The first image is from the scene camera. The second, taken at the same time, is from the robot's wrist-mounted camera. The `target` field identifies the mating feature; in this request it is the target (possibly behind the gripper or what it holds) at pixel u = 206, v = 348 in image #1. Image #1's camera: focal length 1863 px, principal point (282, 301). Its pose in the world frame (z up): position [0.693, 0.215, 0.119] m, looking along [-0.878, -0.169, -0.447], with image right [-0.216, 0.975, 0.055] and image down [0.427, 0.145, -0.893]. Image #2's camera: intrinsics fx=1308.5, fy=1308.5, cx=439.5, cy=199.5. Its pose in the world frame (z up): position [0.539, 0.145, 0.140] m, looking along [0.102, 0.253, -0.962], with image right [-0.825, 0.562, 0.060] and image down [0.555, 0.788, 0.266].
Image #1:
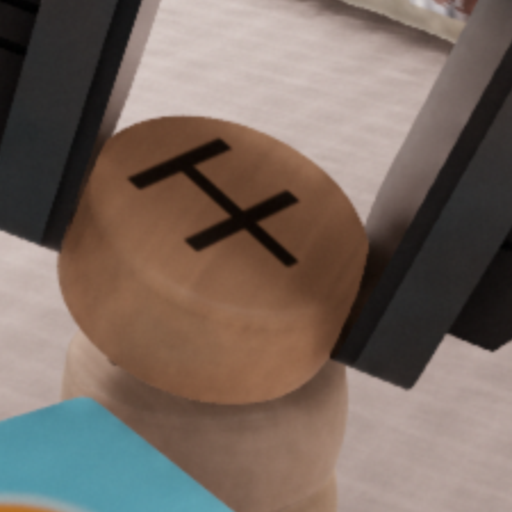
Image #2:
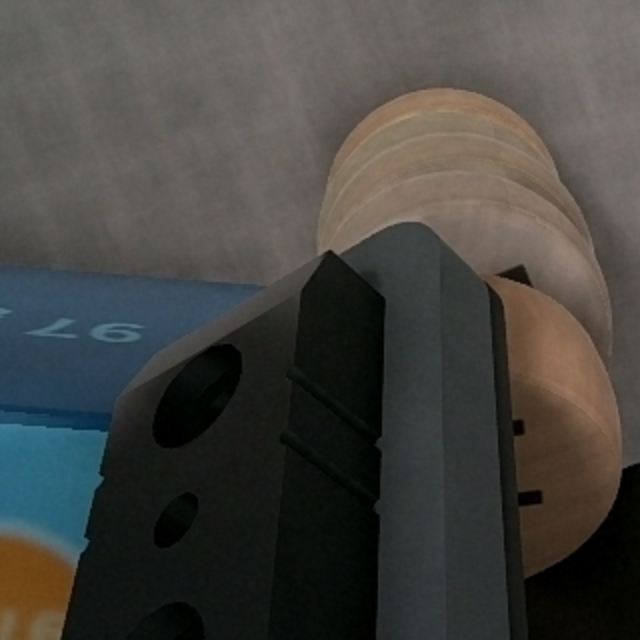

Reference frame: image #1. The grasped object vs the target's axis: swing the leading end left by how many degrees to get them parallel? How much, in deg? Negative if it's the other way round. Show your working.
Leading end at (194, 299)
10 mm back along its center line: (231, 214)
If it were straight, that would be at (198, 190)
The difference has a component of 33.2 px right
At about 12.26 px/mm, that's 33.2 / 12.26 = 2.7 mm
Its rear end leans asin(2.7 / 10) = 16° that way, so its leading end points left
Final answer: -16
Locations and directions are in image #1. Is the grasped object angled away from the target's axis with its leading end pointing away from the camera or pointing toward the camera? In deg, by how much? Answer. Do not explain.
17° away
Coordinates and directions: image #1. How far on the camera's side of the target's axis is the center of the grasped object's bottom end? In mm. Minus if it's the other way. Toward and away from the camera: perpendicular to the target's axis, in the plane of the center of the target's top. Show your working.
Image #1: leading end at (194, 299), target at (206, 348)
Image #2: leading end at (438, 385), target at (463, 348)
Let g be the gap along the axis, d the offset away from image #1's camera, and s the offset to the right in image #1
s ≈ -1.2 mm
In image #1 it looks 4.0 mm out along the axis: 0.88 g + 0.47 d = 4.0
In image #2 it looks -2.4 mm across the axis (right is positive): 0.8 d + 0.6 s = -2.4
Solving: g = 5.7 mm, d = -2.1 mm
Final answer: 2.1
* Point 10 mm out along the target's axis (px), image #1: (211, 243)
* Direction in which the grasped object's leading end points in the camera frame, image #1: [-0.33, 0.69, 0.65]
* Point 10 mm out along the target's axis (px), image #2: (473, 400)
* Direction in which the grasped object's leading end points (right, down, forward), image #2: [-0.07, -0.62, 0.78]
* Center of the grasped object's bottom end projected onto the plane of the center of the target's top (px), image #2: (434, 357)
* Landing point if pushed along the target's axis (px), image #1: (192, 359)
